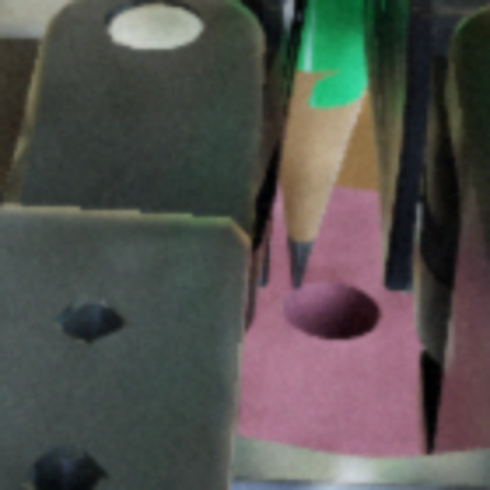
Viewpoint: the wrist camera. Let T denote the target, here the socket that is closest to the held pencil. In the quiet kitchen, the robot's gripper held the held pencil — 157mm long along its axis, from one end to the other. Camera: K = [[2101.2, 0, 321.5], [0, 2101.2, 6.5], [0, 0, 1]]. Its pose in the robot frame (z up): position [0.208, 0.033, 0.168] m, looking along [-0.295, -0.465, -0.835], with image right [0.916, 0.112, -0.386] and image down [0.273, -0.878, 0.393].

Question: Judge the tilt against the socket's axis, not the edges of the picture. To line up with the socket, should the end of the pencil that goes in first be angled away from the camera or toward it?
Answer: toward

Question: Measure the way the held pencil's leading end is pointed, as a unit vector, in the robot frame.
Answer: [0.00, -1.00, -0.09]

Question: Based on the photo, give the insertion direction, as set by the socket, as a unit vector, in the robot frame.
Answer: [0.04, -1.00, 0.00]

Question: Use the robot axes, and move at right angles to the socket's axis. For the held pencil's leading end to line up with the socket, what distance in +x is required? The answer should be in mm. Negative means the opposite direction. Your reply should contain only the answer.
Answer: 2.9

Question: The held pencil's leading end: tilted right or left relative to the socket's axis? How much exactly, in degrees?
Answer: left, 1°

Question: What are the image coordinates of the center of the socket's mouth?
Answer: (331, 310)

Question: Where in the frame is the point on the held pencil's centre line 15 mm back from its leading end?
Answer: (309, 145)

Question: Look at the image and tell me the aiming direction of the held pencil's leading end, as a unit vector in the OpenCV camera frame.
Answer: [-0.08, 0.84, 0.54]

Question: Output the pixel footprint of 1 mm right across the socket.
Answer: 11.8

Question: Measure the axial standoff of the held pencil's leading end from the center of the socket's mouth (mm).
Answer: 2.0 mm

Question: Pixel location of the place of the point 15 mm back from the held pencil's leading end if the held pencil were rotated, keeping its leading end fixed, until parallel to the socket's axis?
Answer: (308, 134)

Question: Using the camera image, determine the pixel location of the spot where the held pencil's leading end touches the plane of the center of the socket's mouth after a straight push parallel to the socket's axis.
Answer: (294, 307)

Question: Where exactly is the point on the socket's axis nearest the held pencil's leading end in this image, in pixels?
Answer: (332, 290)
